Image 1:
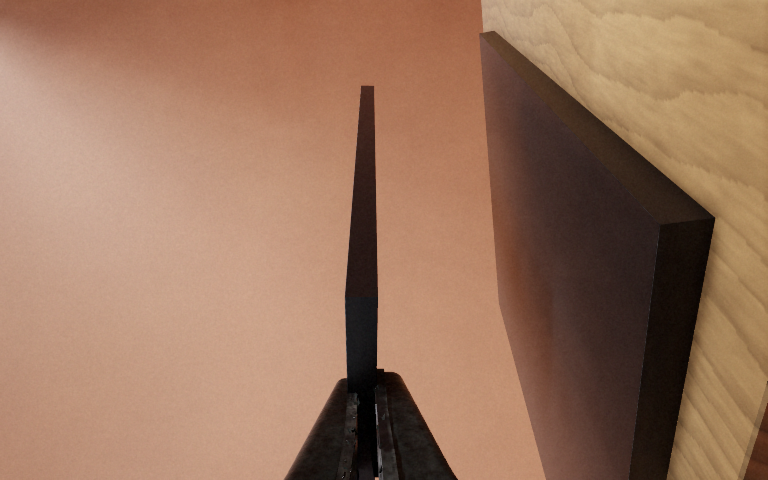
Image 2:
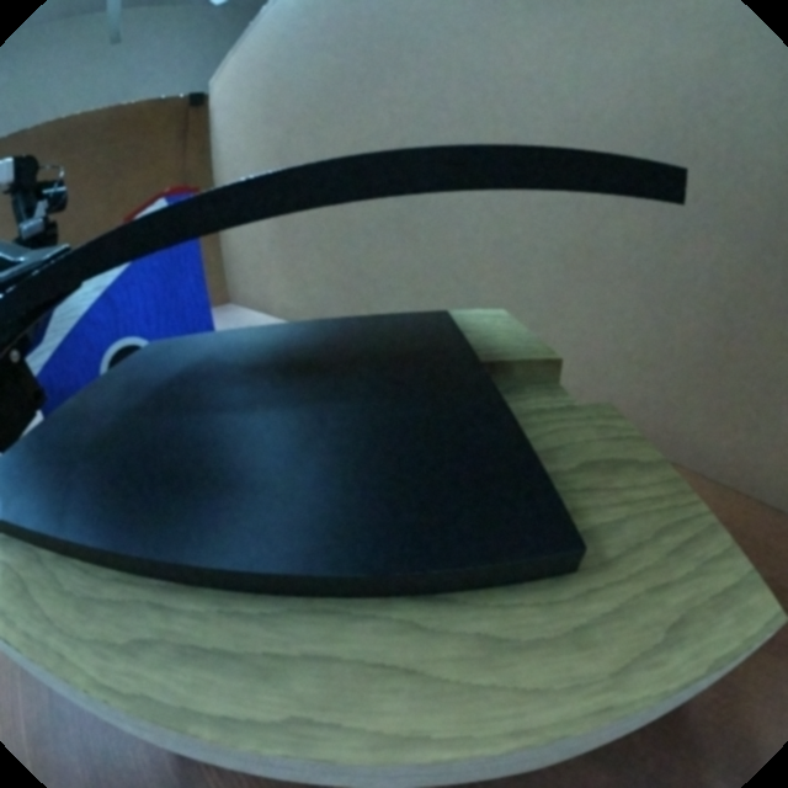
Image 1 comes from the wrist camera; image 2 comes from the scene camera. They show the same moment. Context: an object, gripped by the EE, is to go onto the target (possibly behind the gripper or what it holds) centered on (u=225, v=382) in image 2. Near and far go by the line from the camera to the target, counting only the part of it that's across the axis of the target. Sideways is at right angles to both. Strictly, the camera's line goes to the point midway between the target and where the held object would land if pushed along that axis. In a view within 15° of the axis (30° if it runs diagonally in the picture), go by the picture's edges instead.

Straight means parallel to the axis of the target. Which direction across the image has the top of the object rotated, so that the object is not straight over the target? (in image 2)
Left

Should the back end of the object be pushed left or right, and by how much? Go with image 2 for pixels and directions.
Right, 7°

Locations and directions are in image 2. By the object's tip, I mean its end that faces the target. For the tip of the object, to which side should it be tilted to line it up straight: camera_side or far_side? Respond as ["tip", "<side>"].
["tip", "camera_side"]

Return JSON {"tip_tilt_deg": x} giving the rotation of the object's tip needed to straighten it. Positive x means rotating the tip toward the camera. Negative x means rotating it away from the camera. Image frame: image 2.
{"tip_tilt_deg": 9}

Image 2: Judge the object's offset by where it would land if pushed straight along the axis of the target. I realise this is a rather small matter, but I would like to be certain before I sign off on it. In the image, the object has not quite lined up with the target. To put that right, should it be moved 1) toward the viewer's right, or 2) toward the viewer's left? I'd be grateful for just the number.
2

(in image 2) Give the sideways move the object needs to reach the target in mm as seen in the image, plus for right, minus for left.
-22 mm

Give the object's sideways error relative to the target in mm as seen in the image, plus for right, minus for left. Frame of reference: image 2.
+22 mm

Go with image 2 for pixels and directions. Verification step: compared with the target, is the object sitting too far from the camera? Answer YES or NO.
YES

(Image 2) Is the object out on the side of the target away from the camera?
Yes
